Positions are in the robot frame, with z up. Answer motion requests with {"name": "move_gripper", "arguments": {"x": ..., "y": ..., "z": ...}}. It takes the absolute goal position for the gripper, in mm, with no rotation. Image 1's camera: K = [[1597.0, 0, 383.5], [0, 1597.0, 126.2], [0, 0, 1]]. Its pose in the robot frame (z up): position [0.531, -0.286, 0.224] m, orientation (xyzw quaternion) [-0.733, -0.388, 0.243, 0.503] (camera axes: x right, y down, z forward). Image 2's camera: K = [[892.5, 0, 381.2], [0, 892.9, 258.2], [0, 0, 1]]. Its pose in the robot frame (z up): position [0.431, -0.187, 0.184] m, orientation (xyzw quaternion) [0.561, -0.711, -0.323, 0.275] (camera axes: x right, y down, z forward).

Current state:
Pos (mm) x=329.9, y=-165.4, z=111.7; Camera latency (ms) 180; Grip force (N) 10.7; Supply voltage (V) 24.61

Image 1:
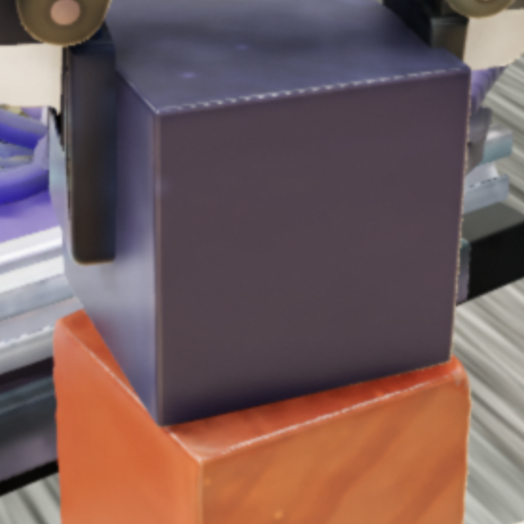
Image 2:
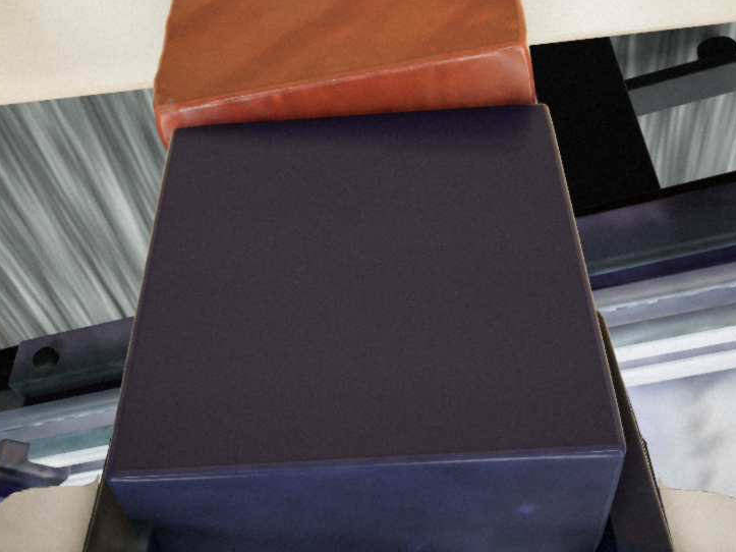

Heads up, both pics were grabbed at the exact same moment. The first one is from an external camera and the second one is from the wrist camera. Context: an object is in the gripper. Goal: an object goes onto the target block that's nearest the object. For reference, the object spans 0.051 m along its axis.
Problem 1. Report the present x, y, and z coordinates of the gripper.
x=329.9, y=-165.4, z=111.7
